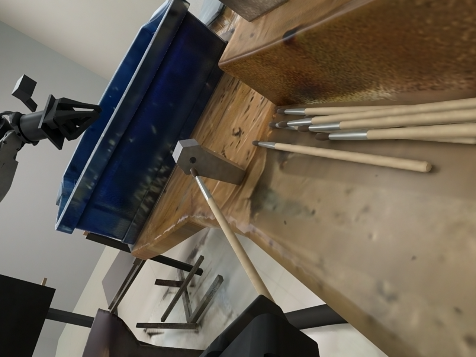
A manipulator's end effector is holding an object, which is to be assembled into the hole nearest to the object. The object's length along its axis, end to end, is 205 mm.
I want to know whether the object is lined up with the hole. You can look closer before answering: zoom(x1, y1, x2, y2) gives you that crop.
zoom(130, 110, 230, 210)
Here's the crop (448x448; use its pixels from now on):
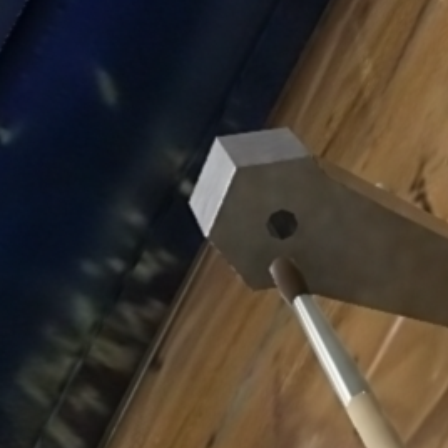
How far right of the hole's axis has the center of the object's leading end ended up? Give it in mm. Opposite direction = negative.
-4
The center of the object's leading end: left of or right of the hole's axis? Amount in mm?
Left, 4 mm
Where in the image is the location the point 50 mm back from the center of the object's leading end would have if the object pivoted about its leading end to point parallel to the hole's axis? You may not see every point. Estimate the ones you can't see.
(328, 341)
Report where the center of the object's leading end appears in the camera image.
(277, 257)
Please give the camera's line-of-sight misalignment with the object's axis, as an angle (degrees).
35°
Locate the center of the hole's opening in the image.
(282, 224)
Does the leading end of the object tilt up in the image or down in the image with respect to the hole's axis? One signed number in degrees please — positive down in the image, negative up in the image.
-14
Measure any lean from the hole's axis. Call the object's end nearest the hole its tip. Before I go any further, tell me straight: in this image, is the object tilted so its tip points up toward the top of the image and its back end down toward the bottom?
Yes
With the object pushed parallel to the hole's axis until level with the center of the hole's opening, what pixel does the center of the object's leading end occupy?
(264, 236)
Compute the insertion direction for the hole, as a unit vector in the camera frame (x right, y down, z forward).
[-0.31, -0.33, 0.89]
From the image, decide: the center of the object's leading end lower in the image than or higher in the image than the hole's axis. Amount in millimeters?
Lower, 2 mm
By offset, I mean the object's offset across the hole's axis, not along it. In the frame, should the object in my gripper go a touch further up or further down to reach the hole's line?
up
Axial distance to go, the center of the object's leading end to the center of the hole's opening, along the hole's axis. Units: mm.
16 mm
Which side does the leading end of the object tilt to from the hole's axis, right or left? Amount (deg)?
Left, 6°
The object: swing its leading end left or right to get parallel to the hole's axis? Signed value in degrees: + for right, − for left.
6
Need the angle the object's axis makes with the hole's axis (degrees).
15°
